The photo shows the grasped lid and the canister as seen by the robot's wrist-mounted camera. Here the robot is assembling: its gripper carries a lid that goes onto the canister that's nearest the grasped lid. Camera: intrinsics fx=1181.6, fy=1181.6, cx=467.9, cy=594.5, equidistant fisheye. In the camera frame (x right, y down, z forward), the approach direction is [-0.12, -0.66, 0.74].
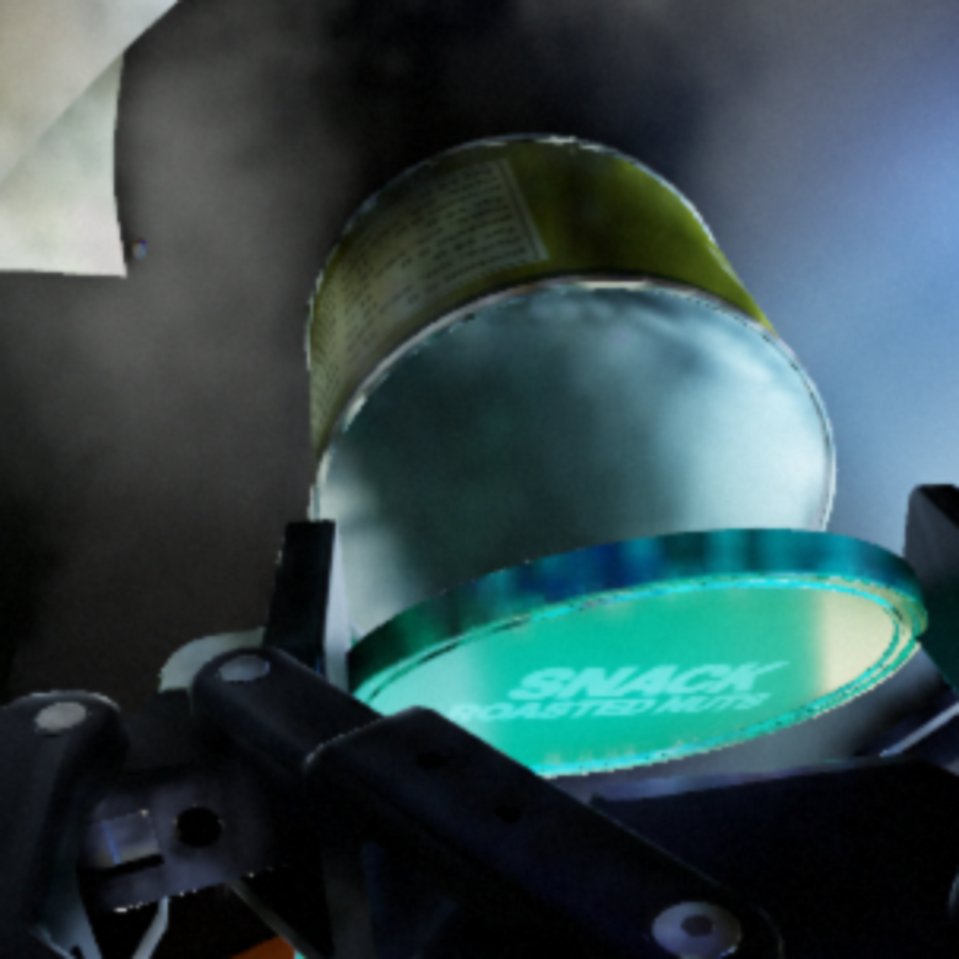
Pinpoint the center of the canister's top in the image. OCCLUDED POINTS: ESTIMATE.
[582, 525]
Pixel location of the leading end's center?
[629, 660]
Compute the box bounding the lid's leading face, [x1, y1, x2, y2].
[329, 528, 919, 747]
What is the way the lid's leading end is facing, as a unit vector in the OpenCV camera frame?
[-0.13, -0.92, 0.38]
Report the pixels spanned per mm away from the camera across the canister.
4.8
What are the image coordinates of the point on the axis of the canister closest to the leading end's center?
[615, 633]
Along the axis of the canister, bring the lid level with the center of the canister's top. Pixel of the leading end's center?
[595, 552]
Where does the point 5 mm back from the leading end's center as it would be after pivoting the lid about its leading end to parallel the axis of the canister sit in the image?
[636, 685]
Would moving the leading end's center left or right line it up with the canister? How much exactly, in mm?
1 mm left
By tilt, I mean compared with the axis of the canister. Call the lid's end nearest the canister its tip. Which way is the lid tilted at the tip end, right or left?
Right
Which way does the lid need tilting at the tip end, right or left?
Left
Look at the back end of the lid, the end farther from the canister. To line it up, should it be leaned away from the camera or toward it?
Toward it
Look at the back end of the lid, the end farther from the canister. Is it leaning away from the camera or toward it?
Away
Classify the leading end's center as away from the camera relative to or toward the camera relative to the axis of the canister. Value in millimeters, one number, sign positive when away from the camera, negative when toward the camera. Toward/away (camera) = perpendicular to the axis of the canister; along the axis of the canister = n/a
6
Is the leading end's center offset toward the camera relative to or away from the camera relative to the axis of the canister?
away
